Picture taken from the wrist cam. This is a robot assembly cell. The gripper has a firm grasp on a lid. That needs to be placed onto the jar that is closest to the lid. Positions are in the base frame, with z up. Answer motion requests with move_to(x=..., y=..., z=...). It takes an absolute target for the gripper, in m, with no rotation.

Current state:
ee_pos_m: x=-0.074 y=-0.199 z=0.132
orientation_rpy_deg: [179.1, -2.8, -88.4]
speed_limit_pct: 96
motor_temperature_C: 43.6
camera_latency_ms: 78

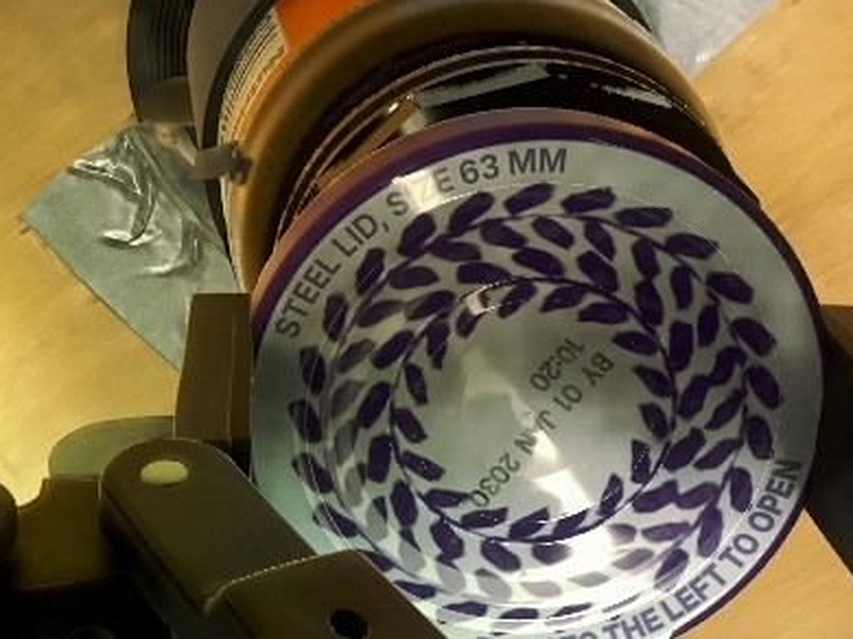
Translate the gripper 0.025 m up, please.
move_to(x=-0.074, y=-0.199, z=0.157)
